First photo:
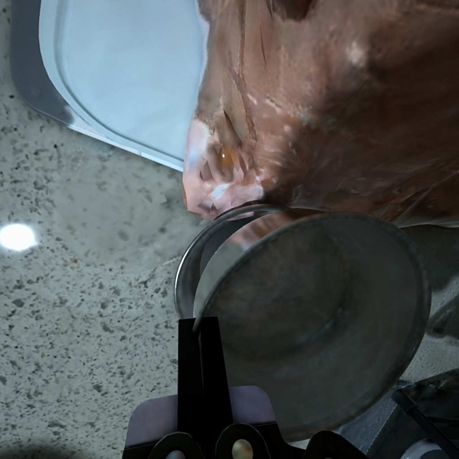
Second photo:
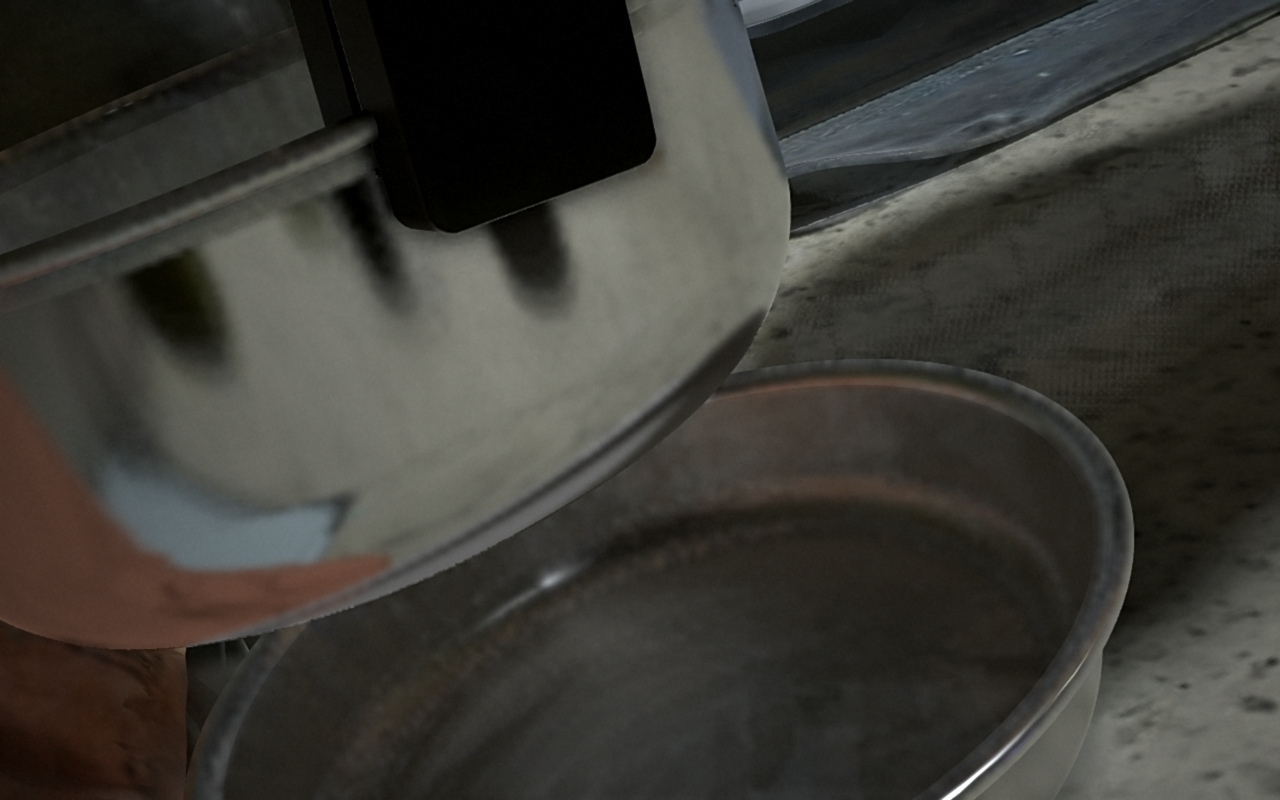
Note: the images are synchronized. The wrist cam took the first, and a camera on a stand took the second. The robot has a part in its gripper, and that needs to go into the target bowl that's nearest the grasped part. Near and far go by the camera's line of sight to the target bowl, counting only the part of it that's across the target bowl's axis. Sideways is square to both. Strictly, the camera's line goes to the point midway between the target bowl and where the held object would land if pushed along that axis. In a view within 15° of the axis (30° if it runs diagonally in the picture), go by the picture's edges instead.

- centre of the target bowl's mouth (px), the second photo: (633, 591)
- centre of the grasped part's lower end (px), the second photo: (405, 420)
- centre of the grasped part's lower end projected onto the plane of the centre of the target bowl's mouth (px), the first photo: (257, 263)
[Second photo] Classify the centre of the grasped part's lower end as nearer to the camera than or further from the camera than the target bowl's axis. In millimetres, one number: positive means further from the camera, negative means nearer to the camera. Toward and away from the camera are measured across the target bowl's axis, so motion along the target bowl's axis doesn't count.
-12.4
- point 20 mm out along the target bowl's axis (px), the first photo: (270, 302)
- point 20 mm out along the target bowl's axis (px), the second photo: (582, 470)
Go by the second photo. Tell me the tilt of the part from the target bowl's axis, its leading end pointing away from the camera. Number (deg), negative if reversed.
-1
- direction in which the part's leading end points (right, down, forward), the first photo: [-0.22, -0.26, 0.94]
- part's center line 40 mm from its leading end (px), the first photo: (320, 339)
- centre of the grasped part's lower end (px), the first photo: (279, 291)
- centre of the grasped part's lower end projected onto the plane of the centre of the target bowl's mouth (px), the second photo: (530, 689)
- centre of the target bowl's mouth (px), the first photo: (260, 288)
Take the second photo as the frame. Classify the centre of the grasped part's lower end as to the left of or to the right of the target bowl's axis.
left
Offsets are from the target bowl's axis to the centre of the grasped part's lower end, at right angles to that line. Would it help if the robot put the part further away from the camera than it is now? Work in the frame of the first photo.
Yes
